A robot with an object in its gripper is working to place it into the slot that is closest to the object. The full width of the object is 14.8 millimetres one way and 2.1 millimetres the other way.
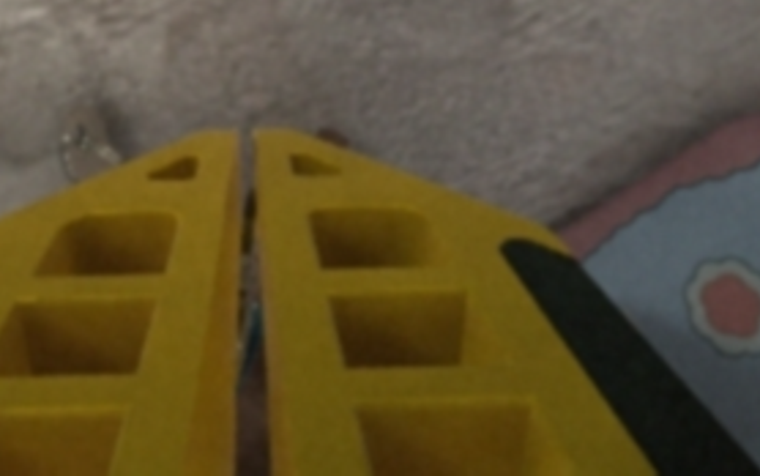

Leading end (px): (237, 357)
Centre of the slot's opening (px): (232, 365)
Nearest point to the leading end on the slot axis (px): (233, 352)
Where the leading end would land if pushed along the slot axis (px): (236, 370)
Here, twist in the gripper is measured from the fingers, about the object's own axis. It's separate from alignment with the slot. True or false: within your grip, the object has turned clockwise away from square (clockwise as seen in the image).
True
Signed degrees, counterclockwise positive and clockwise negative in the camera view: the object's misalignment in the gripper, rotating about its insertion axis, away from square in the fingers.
-14°
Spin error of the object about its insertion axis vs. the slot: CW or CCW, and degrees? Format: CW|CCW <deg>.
CCW 10
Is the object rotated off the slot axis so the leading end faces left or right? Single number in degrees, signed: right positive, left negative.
1
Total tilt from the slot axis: 1°
